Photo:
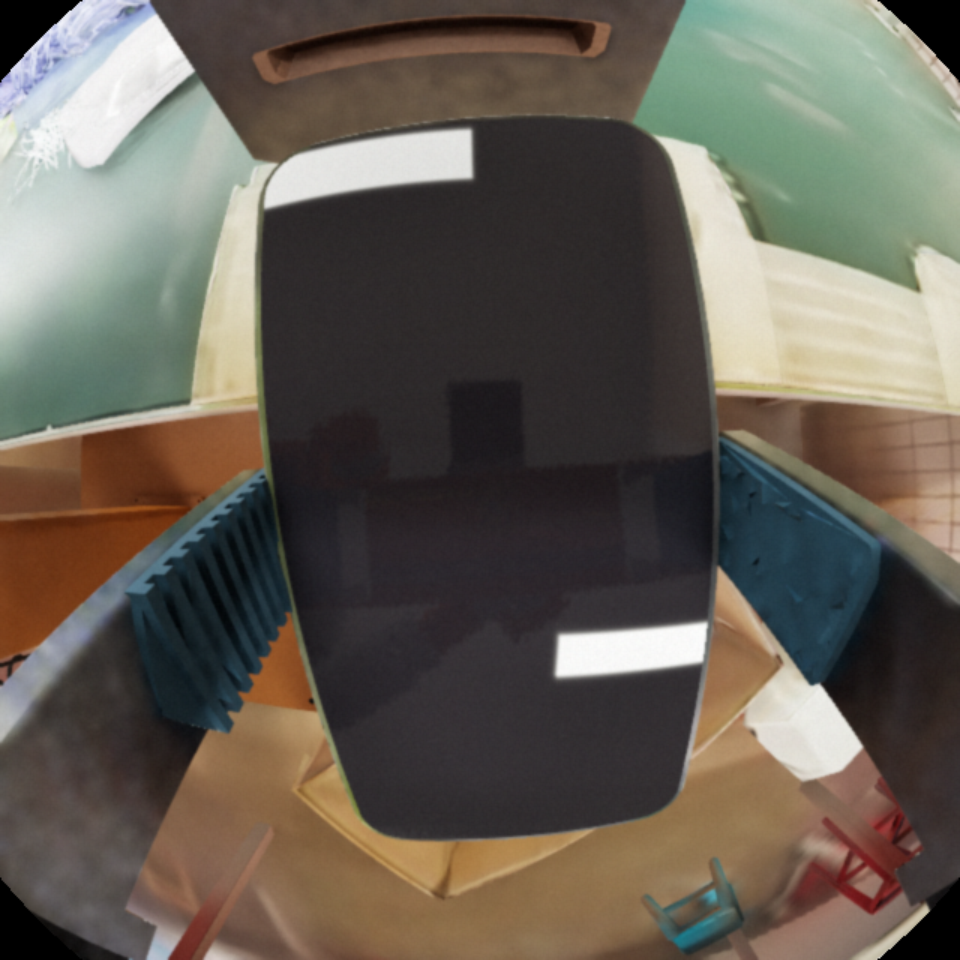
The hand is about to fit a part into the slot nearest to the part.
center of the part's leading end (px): (461, 130)
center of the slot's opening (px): (429, 36)
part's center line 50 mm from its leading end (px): (485, 368)
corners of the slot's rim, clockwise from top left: (265, 51), (597, 23), (588, 55), (279, 81)
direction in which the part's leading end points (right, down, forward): [-0.09, -0.99, -0.12]
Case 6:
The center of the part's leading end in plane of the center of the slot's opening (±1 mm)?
no
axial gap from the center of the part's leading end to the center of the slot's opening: 39 mm
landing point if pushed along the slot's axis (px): (453, 38)
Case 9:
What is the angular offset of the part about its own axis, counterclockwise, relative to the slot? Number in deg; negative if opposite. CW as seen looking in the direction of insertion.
2
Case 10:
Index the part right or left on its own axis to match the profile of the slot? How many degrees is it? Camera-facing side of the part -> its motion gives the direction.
right, 2°
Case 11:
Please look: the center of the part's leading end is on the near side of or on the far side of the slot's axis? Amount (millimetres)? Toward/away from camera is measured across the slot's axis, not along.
far side, 1 mm
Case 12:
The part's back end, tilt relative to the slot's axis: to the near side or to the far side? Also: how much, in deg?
far side, 8°
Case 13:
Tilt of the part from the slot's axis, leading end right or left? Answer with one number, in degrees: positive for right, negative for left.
-1
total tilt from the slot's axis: 8°
